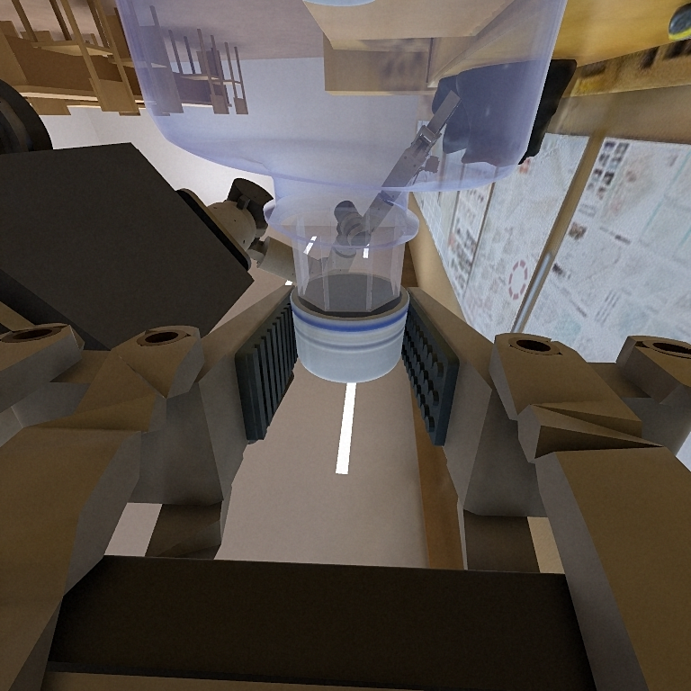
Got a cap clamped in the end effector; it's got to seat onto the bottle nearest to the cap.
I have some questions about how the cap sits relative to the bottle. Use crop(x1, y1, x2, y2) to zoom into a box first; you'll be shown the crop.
crop(260, 220, 440, 400)
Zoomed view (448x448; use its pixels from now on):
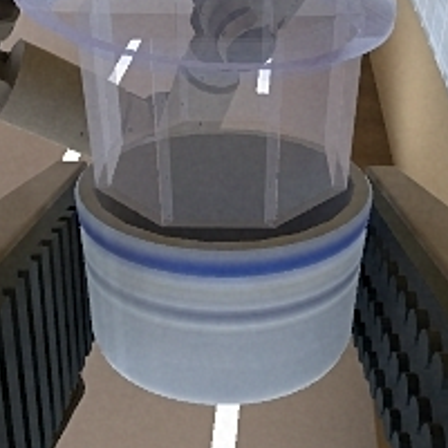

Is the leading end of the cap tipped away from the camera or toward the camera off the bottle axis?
away

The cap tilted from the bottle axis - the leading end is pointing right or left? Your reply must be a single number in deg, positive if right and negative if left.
+0.9

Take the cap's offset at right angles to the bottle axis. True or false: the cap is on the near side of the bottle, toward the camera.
False
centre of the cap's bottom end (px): [223, 179]
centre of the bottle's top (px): [223, 165]
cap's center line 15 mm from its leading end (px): [222, 289]
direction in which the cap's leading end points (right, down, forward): [0.00, -0.83, -0.56]
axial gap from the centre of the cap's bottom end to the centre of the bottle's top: 2.6 mm
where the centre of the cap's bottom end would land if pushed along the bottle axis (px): [223, 158]
